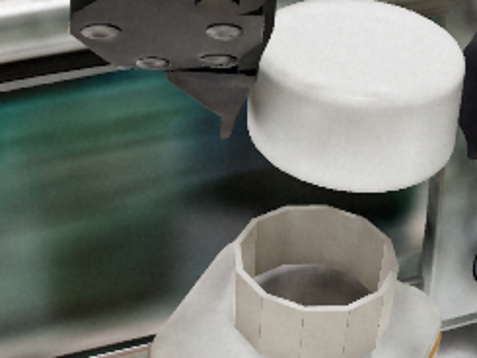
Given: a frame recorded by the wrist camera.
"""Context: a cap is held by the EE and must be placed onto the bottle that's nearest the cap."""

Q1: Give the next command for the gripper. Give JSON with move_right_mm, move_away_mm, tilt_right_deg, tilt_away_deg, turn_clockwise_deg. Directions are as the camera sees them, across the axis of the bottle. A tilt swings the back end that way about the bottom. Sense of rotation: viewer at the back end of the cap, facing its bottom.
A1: {"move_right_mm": -4.5, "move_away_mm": -1.7, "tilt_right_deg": -1, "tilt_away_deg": 0, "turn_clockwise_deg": 0}
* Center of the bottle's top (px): [316, 255]
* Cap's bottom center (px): [350, 132]
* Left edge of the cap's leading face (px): [246, 120]
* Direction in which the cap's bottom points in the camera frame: [0.00, 0.73, 0.69]
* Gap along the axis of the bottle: 3.19 cm
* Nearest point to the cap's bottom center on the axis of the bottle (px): [328, 134]
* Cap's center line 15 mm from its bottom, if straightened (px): [357, 68]
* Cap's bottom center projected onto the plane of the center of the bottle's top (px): [336, 252]
